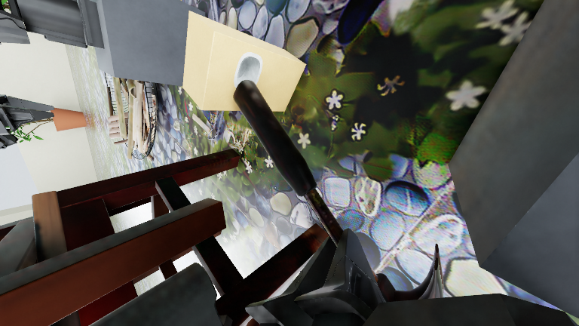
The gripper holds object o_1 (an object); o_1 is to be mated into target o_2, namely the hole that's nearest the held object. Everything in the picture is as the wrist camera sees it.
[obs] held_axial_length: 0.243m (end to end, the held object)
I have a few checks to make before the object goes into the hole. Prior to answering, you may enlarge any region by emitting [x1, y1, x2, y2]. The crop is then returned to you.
[190, 40, 330, 180]
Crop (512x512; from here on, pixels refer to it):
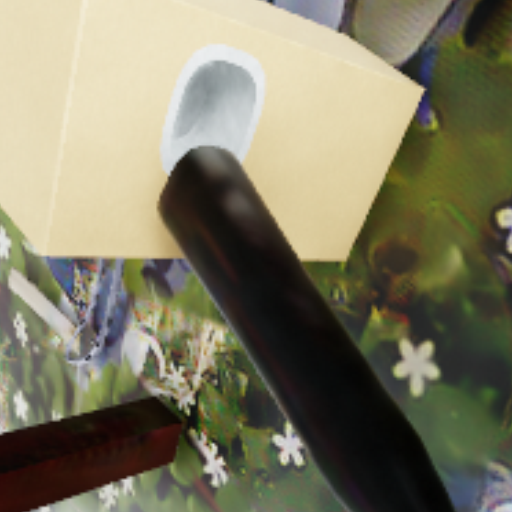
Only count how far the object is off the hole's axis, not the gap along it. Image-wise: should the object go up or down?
Up
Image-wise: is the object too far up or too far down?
Too far down
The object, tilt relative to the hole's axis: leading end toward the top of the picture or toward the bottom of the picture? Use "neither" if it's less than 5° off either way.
up
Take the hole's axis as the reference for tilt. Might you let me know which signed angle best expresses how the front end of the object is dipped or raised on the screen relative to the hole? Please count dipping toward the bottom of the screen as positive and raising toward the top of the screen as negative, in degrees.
-11.7°
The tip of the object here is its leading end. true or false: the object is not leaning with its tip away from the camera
true
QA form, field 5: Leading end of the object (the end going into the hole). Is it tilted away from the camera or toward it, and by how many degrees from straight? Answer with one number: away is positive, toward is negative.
-3.4°
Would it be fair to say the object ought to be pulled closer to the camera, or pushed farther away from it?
pulled
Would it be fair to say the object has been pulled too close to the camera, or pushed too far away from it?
pushed
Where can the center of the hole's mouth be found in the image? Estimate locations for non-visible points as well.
(214, 121)
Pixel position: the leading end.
(194, 184)
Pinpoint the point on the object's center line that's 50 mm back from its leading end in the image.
(276, 312)
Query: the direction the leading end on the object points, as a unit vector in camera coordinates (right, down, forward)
[-0.52, -0.81, 0.27]
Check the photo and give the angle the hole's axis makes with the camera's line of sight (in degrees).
41.5°
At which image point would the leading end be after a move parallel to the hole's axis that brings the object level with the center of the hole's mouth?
(188, 178)
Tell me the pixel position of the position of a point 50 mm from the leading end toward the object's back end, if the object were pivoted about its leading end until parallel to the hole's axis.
(298, 282)
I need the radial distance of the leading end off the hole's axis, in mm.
18 mm
